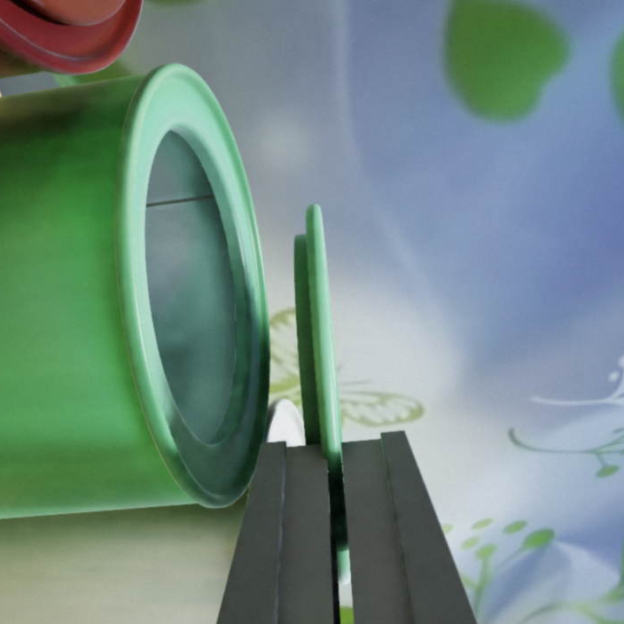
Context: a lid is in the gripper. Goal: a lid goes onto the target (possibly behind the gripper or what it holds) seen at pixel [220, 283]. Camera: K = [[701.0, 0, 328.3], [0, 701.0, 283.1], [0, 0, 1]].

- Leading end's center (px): (309, 388)
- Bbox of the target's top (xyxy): [129, 61, 270, 505]
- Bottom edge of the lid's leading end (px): (323, 545)
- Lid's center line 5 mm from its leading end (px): (330, 386)
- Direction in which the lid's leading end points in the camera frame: [-1.00, 0.09, 0.01]
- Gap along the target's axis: 19 mm
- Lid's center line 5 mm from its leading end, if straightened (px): (330, 386)
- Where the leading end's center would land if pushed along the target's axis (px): (234, 395)
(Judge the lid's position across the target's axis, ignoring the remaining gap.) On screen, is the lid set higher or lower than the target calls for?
lower
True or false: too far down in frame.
True
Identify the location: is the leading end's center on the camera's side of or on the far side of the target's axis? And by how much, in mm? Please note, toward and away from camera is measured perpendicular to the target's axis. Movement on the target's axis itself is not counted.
3 mm to the far side
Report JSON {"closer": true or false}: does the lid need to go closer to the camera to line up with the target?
{"closer": true}
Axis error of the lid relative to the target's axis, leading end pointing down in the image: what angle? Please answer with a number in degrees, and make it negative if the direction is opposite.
-1
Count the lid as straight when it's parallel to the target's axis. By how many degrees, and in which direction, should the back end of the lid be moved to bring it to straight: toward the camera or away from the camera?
7°, toward the camera
